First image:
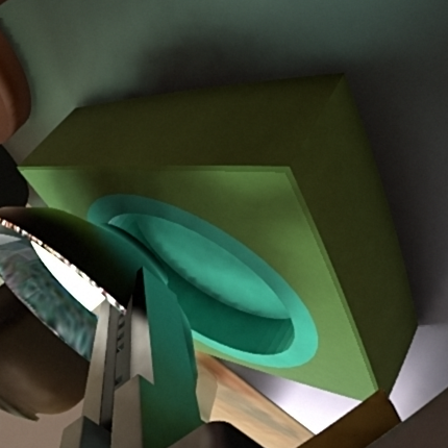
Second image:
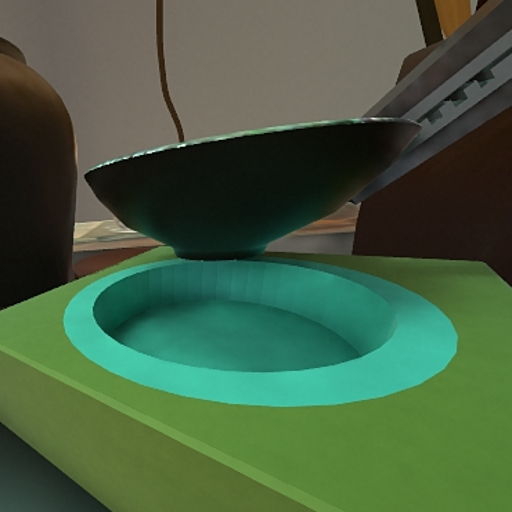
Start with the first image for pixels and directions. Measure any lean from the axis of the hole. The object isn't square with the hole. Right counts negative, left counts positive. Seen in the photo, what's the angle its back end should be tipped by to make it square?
-3°
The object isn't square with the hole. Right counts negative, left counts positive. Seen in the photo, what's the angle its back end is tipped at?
3°
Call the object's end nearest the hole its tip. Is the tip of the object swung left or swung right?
It's swung right.
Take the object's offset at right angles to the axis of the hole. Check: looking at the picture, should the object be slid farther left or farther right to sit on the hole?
Farther right
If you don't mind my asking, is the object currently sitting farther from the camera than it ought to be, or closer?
closer
